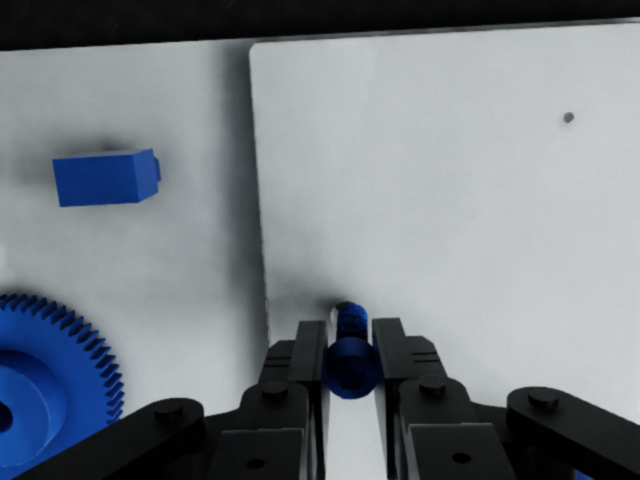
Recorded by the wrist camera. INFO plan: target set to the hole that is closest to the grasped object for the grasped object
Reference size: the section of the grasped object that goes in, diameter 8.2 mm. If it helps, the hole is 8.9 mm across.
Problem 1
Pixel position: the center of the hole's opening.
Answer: (346, 316)
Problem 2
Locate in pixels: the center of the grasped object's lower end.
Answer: (352, 316)
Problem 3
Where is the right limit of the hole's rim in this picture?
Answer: (363, 317)
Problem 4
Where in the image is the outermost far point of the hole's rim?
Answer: (346, 331)
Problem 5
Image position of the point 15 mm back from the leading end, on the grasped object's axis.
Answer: (351, 346)
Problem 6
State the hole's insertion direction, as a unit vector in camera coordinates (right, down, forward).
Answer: [0.06, -0.24, 0.97]
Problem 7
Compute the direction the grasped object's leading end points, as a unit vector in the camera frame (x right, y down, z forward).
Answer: [0.06, -0.40, 0.91]
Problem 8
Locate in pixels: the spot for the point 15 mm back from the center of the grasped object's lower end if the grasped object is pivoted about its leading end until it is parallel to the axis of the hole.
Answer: (351, 337)
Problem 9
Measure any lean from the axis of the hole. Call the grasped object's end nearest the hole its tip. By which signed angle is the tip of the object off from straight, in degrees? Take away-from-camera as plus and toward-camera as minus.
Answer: -10°
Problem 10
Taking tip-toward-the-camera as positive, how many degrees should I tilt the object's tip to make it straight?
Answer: -10 degrees
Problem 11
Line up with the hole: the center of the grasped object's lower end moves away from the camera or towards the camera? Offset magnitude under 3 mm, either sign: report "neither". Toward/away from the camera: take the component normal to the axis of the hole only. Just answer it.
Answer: neither
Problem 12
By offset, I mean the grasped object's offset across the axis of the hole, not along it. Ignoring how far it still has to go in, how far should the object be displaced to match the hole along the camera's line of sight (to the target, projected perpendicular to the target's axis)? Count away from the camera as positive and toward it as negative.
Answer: +2 mm
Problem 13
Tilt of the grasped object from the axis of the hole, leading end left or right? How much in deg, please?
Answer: 1° left
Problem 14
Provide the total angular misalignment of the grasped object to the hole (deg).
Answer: 10
